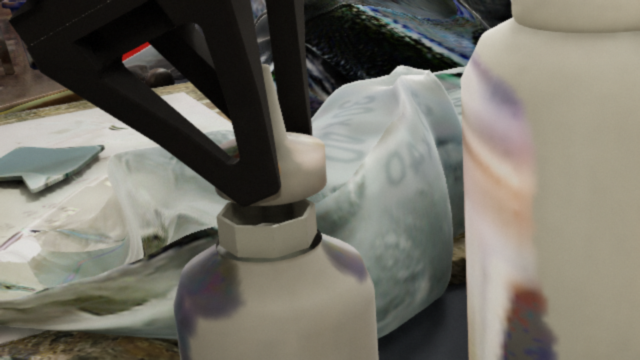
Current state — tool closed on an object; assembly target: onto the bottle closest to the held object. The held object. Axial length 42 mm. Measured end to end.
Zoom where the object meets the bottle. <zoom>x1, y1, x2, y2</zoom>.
<zoom>150, 50, 370, 270</zoom>
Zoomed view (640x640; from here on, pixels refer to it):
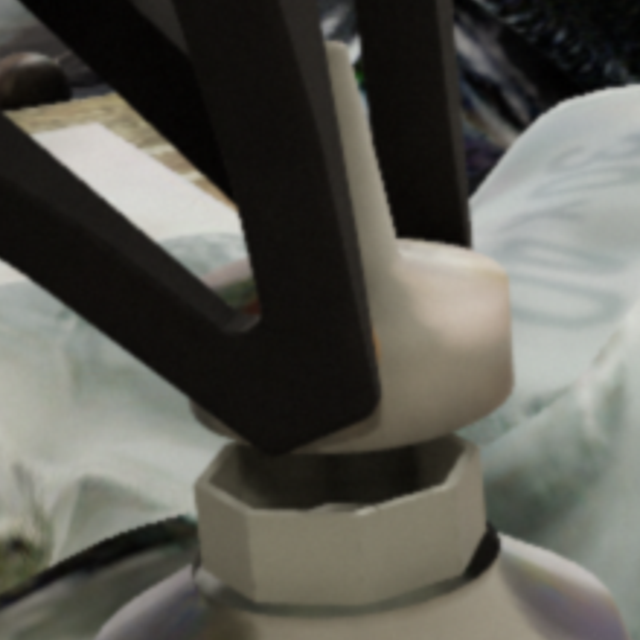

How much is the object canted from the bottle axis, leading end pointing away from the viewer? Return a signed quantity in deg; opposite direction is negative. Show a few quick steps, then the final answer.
If it were straight, the object would be seen about 70° from end-on
It's seen about 69° from end-on
Its top leans 70 - 69 = 1° toward the viewer, so its leading end points away from the viewer
Final answer: 1

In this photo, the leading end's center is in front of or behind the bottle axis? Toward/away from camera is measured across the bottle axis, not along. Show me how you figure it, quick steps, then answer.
Leading end at (352, 396), bottle at (336, 463)
Gap along the axis ≈ 2.8 mm
Pushed straight on, it lands at (355, 419)
Its miss has a component of 42.4 px away from the viewer
Scale that way ≈ 3.13 px/mm
Offset = 42.4 / 3.13 = 13.5 mm
Final answer: Behind

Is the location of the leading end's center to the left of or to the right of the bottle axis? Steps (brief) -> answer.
Leading end at (352, 396), bottle at (336, 463)
Gap along the axis ≈ 2.8 mm
Pushed straight on, it lands at (355, 419)
Its miss has a component of 22.7 px to the right
Scale that way ≈ 8.92 px/mm
Offset = 22.7 / 8.92 = 2.5 mm
Final answer: Right

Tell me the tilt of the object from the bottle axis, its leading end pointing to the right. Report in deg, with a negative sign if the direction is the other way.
-1
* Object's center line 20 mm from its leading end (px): (339, 229)
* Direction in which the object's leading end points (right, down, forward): [0.05, 0.93, 0.35]
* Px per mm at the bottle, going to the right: 9.1
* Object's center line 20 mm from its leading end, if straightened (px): (335, 228)
